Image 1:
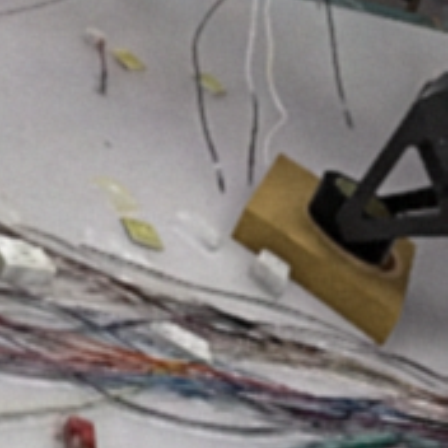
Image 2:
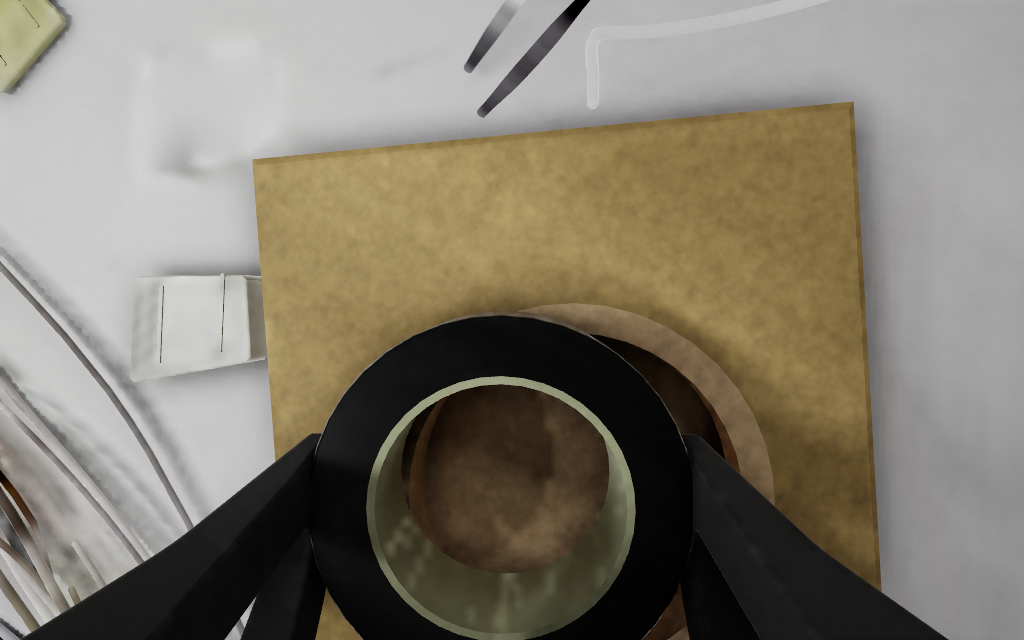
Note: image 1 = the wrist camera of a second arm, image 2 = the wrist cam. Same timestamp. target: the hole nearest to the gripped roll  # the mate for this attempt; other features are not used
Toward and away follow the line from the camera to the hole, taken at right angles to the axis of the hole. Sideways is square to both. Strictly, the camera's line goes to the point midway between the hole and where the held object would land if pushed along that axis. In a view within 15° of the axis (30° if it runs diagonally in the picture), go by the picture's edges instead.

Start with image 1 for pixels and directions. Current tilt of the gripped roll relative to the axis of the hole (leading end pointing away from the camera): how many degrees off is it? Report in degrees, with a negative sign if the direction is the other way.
-5

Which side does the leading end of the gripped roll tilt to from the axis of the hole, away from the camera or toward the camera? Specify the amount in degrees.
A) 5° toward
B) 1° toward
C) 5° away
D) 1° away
A

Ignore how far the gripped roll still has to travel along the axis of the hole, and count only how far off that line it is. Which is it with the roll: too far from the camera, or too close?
Too close to the camera, 11.7 mm.
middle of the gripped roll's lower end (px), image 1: (346, 234)
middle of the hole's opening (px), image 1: (355, 237)
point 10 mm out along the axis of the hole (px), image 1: (363, 221)
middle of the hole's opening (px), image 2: (571, 499)
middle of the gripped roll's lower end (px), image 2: (505, 470)
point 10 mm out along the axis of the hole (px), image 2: (571, 517)
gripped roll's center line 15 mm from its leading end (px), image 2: (501, 497)
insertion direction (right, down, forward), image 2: [0.10, -0.03, 0.99]
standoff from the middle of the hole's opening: 2.3 mm
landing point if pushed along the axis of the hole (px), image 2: (506, 467)
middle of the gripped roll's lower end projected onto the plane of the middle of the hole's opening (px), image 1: (344, 238)
